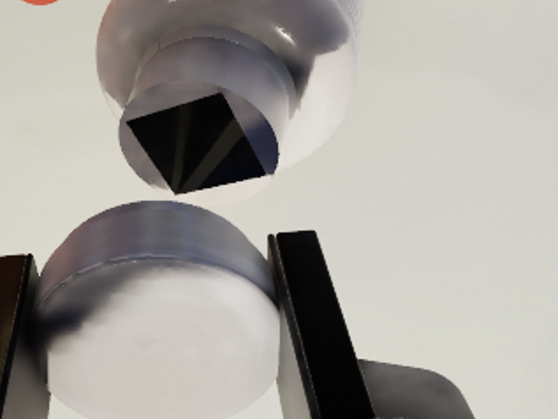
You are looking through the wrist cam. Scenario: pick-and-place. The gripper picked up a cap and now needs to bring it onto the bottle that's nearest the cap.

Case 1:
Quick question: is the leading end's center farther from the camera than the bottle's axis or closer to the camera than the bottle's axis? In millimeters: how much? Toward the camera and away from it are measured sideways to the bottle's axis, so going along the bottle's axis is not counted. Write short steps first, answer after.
Leading end at (155, 288), bottle at (196, 148)
Gap along the axis ≈ 32.6 mm
Pushed straight on, it lands at (198, 158)
Its miss has a component of 8.3 px farther from the camera
Scale that way ≈ 3.74 px/mm
Offset = 8.3 / 3.74 = 2.2 mm
Final answer: 2.2 mm farther
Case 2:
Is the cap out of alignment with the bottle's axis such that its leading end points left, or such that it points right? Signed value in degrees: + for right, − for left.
-12
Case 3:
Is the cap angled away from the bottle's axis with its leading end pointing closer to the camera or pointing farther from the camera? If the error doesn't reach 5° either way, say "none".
Farther
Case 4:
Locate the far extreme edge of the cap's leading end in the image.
(138, 358)
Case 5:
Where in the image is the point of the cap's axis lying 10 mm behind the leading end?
(155, 329)
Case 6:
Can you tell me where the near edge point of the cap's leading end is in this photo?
(177, 201)
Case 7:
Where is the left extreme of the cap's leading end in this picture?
(51, 268)
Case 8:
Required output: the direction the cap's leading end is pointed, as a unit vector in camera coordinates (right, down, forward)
[0.04, -0.66, 0.75]
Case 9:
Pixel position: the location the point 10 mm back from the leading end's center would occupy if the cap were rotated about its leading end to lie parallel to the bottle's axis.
(139, 336)
